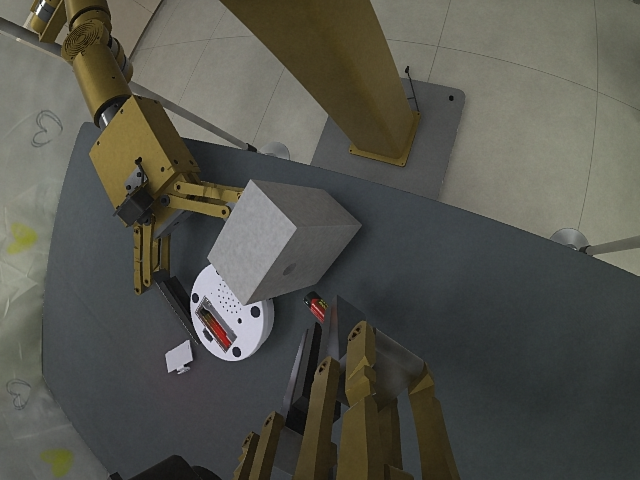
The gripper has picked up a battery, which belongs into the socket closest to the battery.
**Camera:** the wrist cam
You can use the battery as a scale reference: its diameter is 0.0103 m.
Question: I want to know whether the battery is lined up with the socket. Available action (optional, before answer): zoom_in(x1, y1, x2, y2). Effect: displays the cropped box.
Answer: zoom_in(250, 240, 350, 340)
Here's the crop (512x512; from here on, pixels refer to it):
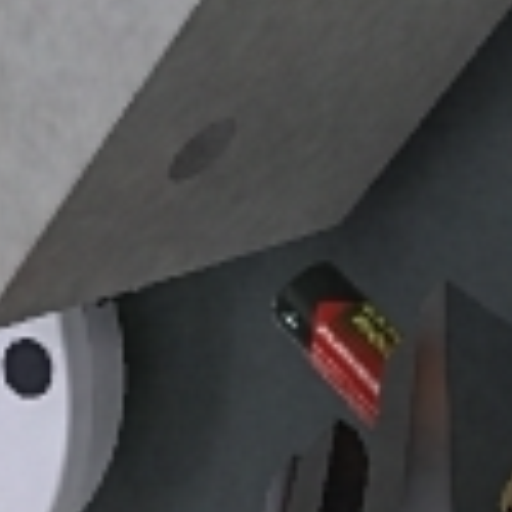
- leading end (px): (298, 284)
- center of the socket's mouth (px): (202, 150)
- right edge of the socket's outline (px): (236, 120)
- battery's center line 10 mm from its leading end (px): (349, 340)
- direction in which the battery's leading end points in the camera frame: [-0.63, -0.59, 0.50]
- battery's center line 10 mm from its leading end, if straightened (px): (352, 343)
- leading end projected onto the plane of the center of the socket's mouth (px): (196, 170)
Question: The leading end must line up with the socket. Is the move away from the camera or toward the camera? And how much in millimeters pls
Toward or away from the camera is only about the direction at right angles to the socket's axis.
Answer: toward, 3.8 mm
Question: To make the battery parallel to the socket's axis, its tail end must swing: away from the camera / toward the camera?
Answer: away
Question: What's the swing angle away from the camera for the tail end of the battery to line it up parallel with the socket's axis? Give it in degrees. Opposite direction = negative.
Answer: 10
